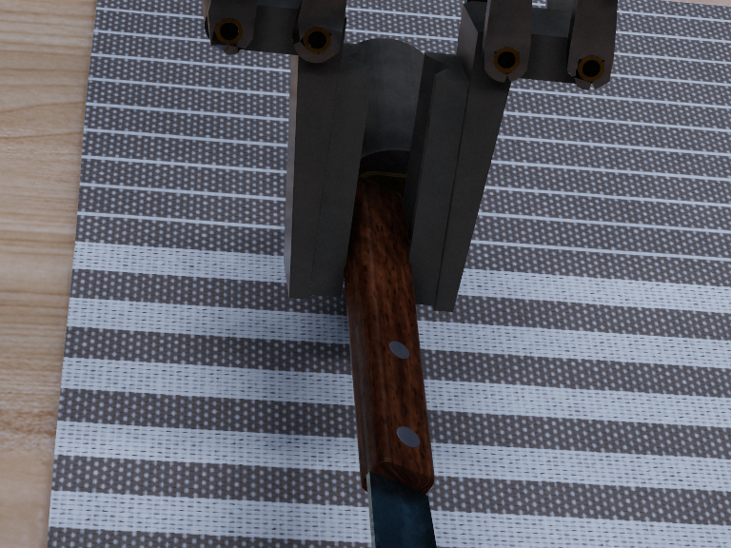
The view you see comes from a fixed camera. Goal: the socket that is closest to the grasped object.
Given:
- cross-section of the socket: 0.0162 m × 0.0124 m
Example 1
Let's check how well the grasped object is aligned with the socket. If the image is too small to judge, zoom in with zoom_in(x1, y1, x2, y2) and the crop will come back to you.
zoom_in(270, 150, 470, 350)
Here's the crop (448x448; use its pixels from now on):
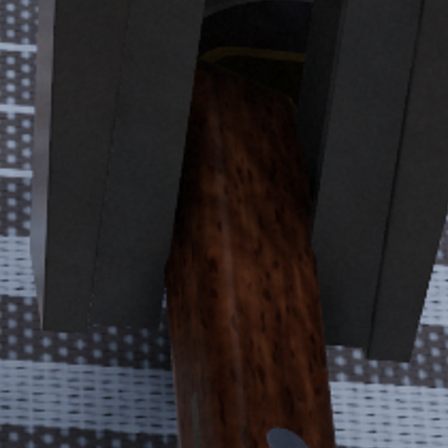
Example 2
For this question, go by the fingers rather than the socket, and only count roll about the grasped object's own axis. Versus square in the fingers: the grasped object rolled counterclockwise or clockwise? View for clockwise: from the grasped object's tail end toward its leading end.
clockwise
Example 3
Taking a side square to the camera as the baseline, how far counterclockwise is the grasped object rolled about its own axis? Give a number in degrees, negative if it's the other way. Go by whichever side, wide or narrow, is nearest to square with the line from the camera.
-35
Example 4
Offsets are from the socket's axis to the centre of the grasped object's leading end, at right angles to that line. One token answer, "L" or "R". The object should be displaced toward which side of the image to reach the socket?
R
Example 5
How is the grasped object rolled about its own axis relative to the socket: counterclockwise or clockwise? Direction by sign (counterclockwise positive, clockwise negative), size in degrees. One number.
-21
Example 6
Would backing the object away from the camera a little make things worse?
No
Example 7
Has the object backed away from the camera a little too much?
No
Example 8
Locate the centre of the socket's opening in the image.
[272, 104]
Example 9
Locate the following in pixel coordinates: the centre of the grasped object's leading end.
[224, 97]
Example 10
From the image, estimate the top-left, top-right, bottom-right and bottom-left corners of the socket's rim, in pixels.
[208, 51], [356, 67], [335, 156], [190, 141]
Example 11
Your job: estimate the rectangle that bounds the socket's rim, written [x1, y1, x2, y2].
[190, 51, 356, 156]
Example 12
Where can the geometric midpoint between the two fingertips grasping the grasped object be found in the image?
[220, 278]
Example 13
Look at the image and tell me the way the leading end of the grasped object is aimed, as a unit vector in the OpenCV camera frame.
[-0.06, -0.64, 0.77]
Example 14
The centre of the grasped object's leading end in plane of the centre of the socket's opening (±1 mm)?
yes
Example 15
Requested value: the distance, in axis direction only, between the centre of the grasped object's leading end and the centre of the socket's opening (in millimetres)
0.0 mm
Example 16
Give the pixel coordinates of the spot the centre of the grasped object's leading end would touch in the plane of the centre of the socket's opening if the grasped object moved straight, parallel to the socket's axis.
[224, 97]
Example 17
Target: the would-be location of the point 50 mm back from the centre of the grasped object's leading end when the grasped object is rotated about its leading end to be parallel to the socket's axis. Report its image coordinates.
[252, 400]
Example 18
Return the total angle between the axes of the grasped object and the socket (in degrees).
0 degrees
